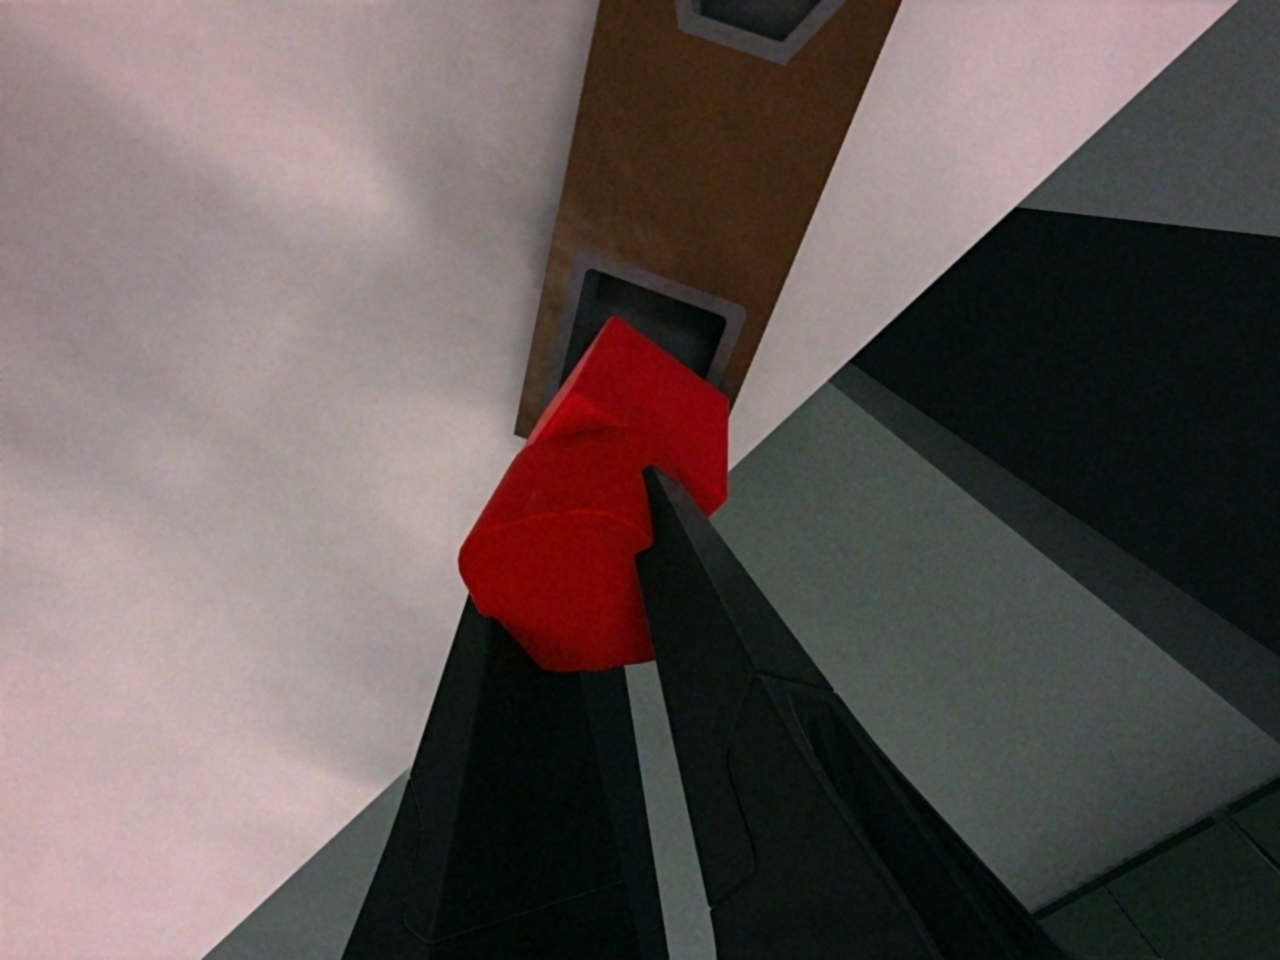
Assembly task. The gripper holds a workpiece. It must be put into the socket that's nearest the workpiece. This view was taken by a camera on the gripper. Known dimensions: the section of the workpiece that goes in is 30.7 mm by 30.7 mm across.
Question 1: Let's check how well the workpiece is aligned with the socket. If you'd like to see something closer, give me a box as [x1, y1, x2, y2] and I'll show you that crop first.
[320, 160, 920, 760]
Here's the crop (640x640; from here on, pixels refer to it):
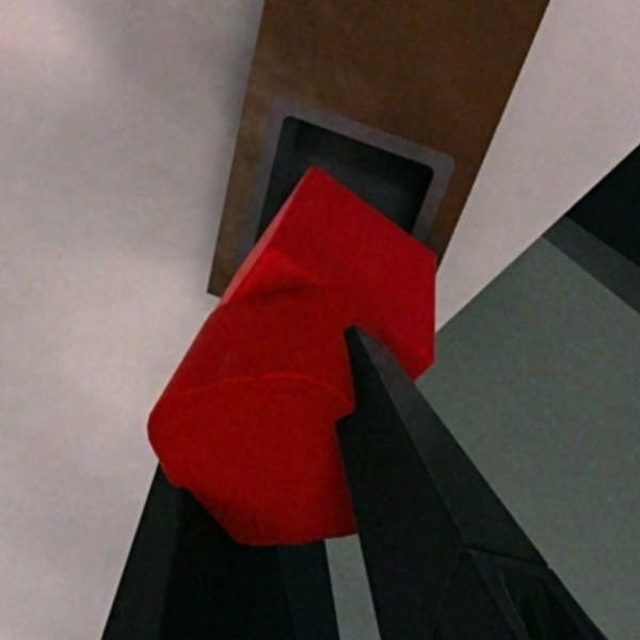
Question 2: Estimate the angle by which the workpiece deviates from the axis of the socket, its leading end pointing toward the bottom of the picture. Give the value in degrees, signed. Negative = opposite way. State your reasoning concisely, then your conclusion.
Leading end at (333, 266)
50 mm back along its center line: (282, 425)
If it were straight, that would be at (246, 399)
The difference has a component of 23.2 px toward the bottom of the picture
At about 5.9 px/mm, that's 23.2 / 5.9 = 3.9 mm
Its rear end leans asin(3.9 / 50) = 4° that way, so its leading end points toward the top of the picture
=> -4
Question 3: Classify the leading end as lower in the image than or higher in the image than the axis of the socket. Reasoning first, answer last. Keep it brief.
Leading end at (333, 266), socket at (337, 214)
Gap along the axis ≈ 5.5 mm
Pushed straight in, it lands at (339, 256)
Its miss has a component of 41.8 px toward the bottom of the picture
Scale that way ≈ 4.54 px/mm
Offset = 41.8 / 4.54 = 9.2 mm
=> Lower
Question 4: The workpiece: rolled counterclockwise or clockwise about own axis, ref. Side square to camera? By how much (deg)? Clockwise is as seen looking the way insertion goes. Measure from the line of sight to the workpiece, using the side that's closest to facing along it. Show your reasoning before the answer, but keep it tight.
Across its leading end, its midline runs from (270, 222) to (391, 307)
Square to the camera, that would run from (261, 243) to (403, 288)
So it's rolled about 19° clockwise
=> Clockwise, 19 deg
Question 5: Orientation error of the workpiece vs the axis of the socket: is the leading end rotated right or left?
Left
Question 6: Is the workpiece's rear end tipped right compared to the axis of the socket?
Yes
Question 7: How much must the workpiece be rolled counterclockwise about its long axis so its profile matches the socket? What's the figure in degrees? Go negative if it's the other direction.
19
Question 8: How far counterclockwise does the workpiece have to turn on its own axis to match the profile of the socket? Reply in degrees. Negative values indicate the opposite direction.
19
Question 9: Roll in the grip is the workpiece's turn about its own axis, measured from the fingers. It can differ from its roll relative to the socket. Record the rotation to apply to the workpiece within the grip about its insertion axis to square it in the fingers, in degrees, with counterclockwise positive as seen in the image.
-21°
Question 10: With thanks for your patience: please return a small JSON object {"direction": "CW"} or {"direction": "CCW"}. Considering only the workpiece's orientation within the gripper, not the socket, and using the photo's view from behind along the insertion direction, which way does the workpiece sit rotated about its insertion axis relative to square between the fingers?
{"direction": "CCW"}
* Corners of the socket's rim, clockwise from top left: (284, 113), (435, 168), (384, 305), (251, 254)
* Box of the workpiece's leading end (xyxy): [234, 162, 439, 352]
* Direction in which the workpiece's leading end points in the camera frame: [0.13, -0.55, 0.83]
